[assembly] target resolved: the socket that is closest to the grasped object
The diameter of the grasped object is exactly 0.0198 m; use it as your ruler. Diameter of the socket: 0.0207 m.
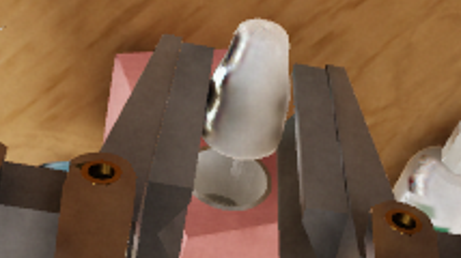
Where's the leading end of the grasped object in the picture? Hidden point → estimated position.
(238, 137)

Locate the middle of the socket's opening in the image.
(227, 176)

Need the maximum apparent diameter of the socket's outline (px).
81

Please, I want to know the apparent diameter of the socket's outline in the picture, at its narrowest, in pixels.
57

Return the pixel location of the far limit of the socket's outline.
(235, 149)

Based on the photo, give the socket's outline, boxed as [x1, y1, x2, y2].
[187, 147, 266, 206]

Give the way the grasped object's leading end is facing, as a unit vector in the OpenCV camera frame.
[-0.24, 0.83, 0.50]

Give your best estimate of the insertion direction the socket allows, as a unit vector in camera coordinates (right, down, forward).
[-0.25, 0.76, 0.59]

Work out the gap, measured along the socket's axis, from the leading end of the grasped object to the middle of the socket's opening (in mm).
17

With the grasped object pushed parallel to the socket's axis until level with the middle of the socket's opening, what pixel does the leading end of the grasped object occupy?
(224, 185)

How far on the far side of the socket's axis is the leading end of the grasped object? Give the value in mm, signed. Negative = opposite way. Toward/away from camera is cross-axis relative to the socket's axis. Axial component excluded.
-3

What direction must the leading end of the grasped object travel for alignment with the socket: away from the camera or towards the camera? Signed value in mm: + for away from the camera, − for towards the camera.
+3

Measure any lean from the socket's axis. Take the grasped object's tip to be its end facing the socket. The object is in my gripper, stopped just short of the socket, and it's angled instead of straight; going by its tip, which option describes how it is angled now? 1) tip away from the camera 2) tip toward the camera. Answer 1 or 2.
2
